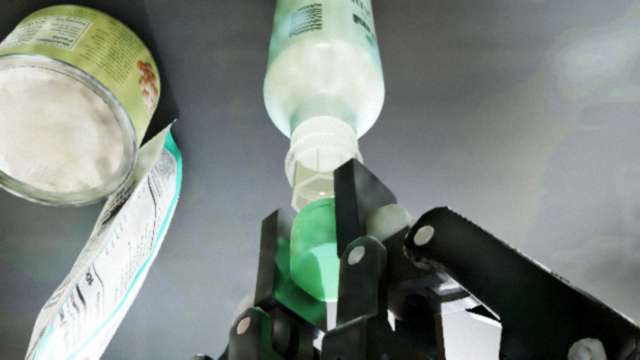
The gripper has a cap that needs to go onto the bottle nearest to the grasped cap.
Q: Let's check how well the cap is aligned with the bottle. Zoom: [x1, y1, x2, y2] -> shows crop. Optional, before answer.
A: [250, 140, 410, 300]
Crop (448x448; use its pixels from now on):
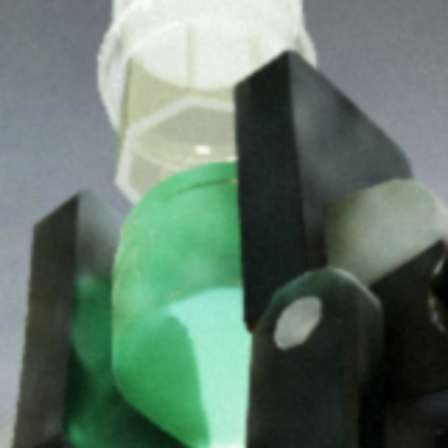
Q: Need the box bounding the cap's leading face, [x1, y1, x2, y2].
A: [119, 160, 350, 334]
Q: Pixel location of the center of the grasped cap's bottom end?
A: (234, 250)
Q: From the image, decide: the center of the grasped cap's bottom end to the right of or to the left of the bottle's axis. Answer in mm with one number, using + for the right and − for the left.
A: 2.8
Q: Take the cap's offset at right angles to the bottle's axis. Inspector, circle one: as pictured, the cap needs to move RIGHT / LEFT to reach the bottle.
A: Left
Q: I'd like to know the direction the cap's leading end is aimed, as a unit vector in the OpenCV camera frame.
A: [0.00, -0.60, 0.80]
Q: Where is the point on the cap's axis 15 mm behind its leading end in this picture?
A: (237, 348)
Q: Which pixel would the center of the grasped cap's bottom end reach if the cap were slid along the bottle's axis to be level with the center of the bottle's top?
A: (233, 199)
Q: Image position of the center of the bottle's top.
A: (207, 169)
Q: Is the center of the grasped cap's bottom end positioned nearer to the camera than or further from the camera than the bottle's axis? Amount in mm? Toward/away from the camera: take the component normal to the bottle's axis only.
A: Further, 4.3 mm
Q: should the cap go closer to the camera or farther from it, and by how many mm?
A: closer to the camera, 4.3 mm
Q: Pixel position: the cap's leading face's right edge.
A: (350, 249)
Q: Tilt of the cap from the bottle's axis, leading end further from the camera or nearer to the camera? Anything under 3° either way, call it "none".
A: none
